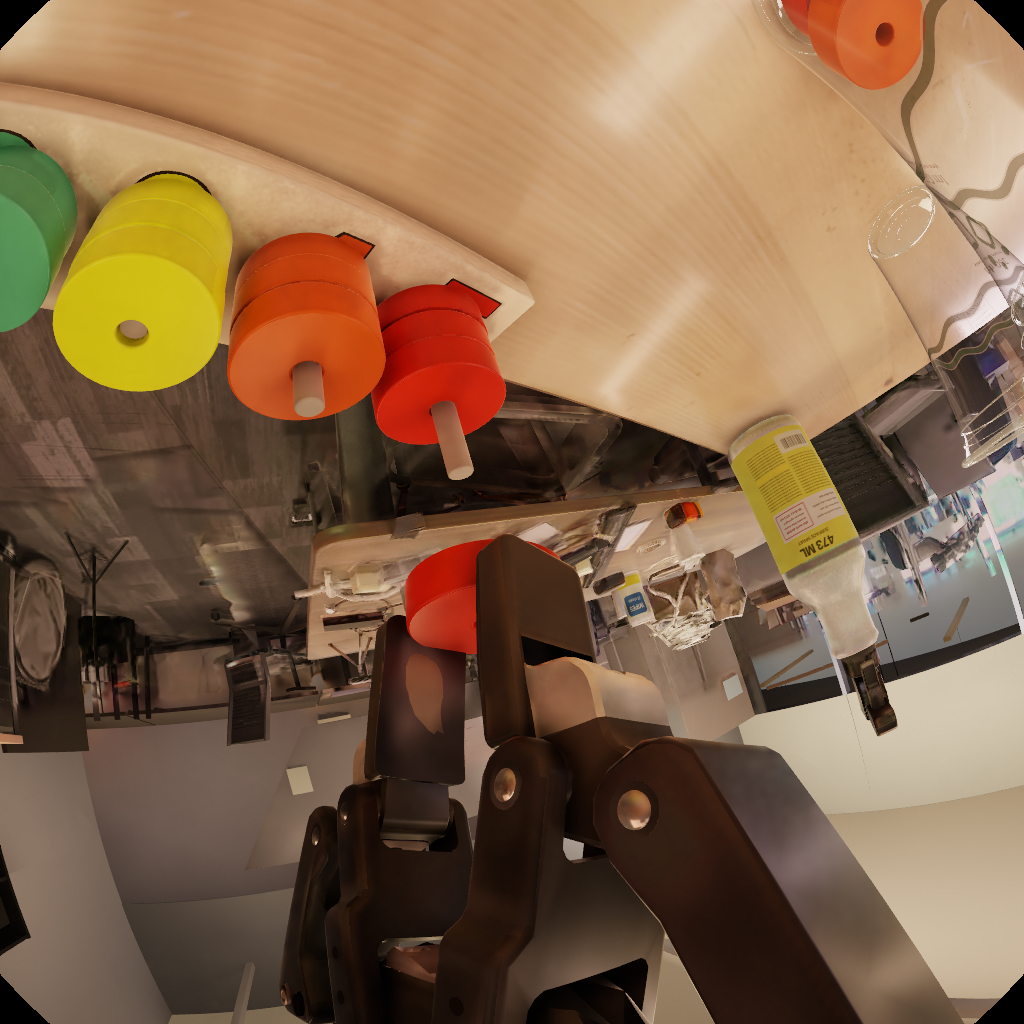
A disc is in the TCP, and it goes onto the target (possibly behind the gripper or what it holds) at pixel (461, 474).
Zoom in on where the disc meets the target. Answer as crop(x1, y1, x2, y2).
crop(380, 410, 640, 670)
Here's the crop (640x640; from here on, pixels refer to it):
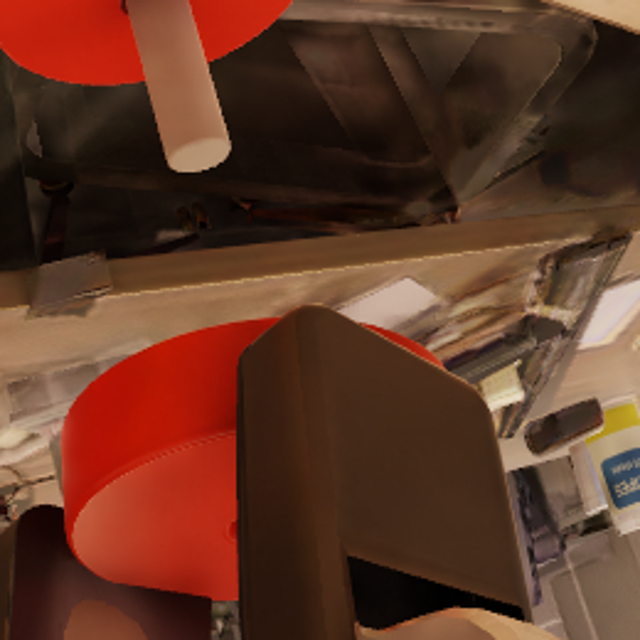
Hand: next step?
Tilt the disc's back end 7° to the right and 16° further from the camera, pivoting on its leading end. Shift the disc 1.8 mm to the right and 2.0 mm further from the camera. Then slide it straight on.
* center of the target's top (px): [200, 158]
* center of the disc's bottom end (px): [258, 427]
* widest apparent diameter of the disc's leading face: 395 px
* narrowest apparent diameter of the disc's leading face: 193 px
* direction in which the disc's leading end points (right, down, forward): [-0.16, -0.78, 0.60]
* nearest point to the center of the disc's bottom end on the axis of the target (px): [278, 426]
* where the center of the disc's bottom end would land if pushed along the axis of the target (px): [181, 154]
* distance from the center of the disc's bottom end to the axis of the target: 2.7 mm
